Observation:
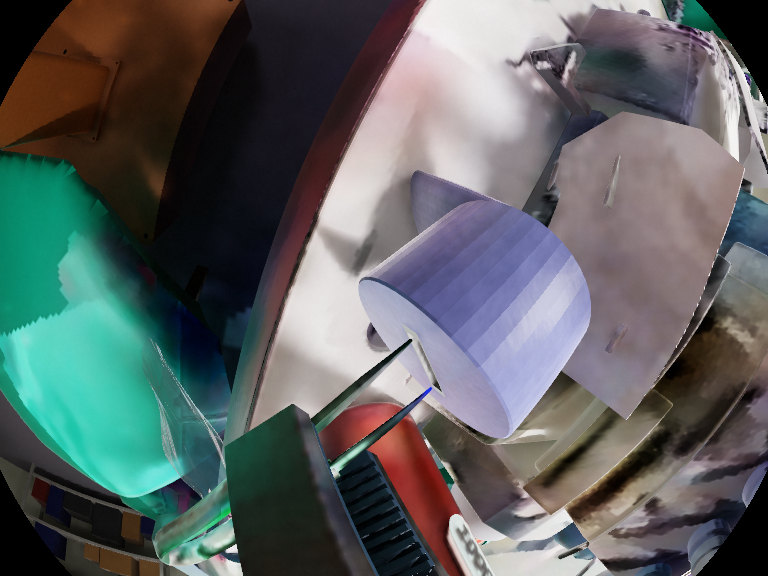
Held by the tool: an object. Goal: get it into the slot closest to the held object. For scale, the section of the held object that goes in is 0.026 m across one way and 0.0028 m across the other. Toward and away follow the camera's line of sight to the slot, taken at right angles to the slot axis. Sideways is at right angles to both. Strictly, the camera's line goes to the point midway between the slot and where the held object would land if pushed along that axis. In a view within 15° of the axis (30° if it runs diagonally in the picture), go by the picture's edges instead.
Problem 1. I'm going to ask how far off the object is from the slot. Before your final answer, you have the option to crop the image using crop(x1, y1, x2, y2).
crop(220, 236, 560, 576)
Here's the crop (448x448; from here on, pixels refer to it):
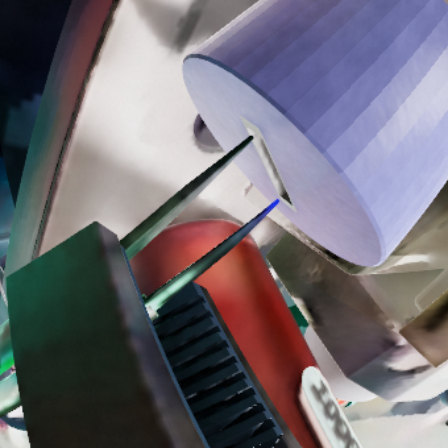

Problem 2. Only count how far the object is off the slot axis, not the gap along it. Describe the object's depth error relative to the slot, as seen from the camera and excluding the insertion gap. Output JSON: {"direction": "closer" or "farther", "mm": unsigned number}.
{"direction": "closer", "mm": 4.6}

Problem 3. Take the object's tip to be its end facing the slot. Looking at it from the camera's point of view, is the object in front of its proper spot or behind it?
front

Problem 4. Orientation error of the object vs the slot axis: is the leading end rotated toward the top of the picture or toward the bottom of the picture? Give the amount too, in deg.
0 deg

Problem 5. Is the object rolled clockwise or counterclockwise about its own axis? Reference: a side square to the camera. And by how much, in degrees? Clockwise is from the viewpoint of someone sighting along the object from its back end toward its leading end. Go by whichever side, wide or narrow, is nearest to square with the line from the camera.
34 deg counterclockwise
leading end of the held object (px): [269, 169]
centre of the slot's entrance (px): [272, 170]
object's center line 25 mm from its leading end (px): [180, 247]
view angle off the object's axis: 78 deg
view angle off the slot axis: 77 deg
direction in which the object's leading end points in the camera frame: [0.75, -0.61, 0.27]
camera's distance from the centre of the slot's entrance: 8.8 cm
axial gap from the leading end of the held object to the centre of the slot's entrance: 1.3 mm
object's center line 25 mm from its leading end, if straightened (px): [180, 247]
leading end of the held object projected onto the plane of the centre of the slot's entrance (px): [273, 165]
